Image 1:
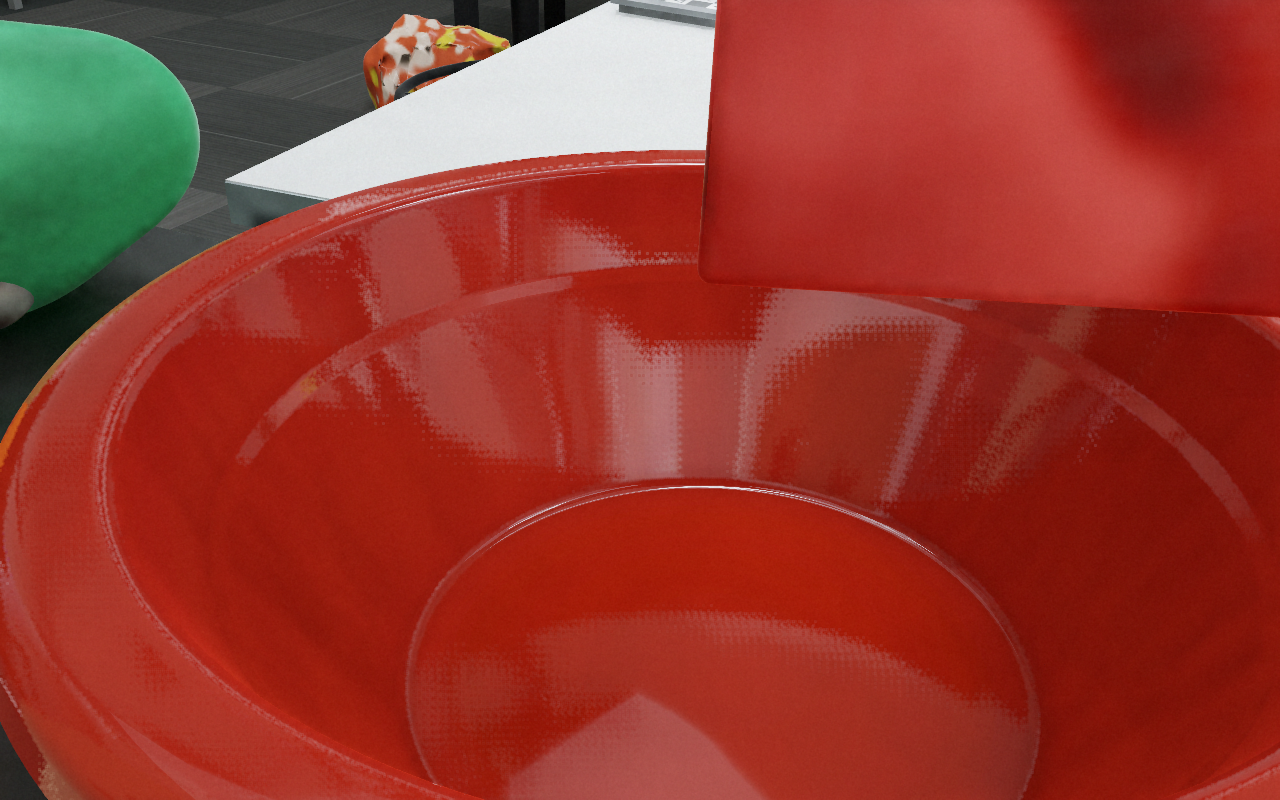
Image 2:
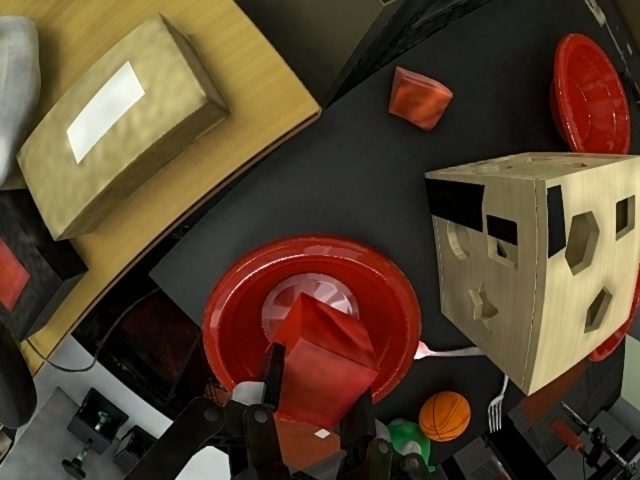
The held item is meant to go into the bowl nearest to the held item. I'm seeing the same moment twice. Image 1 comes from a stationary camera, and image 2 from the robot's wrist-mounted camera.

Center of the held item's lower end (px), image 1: (959, 193)
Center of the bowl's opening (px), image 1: (739, 359)
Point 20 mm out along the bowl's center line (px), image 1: (749, 210)
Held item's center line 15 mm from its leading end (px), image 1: (985, 26)
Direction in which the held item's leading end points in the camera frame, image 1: [0.00, 0.86, 0.51]
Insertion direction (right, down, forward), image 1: [-0.02, 0.86, 0.51]
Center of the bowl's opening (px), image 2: (315, 349)
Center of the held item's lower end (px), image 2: (314, 337)
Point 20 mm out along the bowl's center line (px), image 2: (318, 364)
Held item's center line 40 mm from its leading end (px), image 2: (322, 377)
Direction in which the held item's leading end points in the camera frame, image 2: [-0.12, -0.22, 0.97]
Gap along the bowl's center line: 32.6 mm
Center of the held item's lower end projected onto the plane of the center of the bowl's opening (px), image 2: (310, 313)
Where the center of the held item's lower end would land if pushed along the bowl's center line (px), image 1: (910, 484)
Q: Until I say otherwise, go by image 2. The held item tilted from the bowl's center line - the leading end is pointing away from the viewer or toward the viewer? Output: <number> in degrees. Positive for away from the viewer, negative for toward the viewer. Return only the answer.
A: -0.2
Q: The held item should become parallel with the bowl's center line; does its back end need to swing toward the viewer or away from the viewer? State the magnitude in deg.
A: Toward, 0.2°
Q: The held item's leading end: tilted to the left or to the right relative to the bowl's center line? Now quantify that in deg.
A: Left, 0.8°
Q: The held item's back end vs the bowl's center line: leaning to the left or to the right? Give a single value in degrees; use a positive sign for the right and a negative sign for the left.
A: +0.8
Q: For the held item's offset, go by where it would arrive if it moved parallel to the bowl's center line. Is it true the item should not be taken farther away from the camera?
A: No
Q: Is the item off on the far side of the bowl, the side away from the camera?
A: No
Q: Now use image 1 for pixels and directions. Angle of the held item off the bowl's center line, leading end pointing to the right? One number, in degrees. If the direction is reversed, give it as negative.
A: +0.7
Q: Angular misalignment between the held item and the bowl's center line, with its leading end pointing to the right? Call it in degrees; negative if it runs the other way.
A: +0.7
